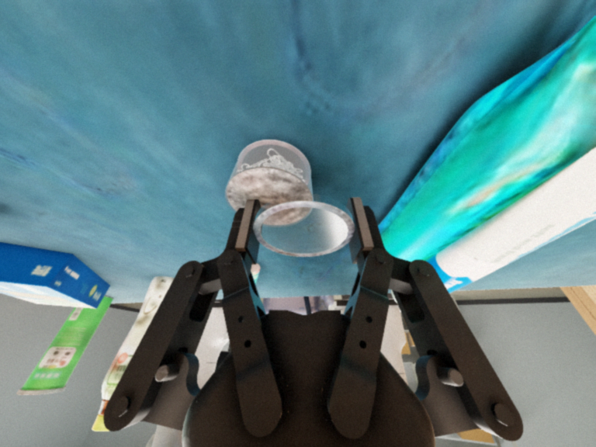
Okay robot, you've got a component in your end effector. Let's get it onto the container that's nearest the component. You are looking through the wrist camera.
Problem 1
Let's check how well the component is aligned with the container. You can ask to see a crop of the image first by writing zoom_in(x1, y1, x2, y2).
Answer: zoom_in(230, 30, 470, 270)
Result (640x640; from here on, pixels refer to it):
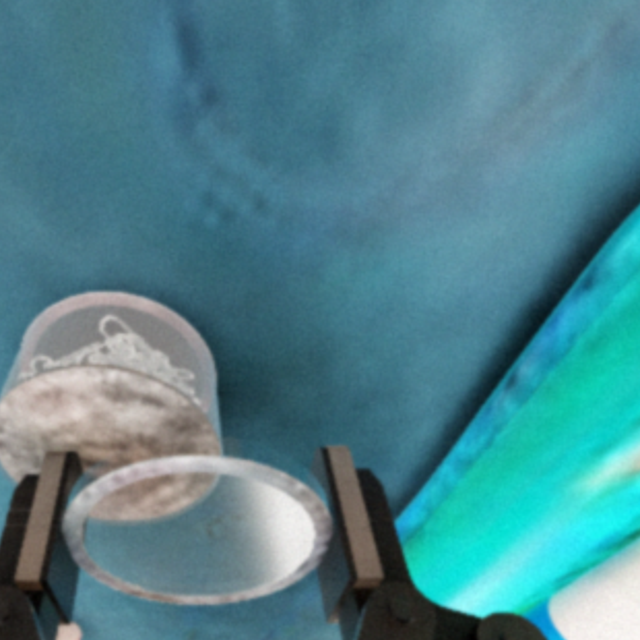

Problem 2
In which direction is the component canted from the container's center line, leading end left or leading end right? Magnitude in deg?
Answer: 0 deg

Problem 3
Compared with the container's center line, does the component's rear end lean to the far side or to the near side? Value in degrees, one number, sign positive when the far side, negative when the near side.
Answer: -1
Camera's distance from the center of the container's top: 12.8 cm
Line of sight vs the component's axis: 56 deg
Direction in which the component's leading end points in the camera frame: [0.02, -0.82, 0.58]
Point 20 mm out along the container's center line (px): [98, 523]

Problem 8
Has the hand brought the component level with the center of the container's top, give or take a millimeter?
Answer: No
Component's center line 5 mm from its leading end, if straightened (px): [196, 543]
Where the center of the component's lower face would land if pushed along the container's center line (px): [197, 466]
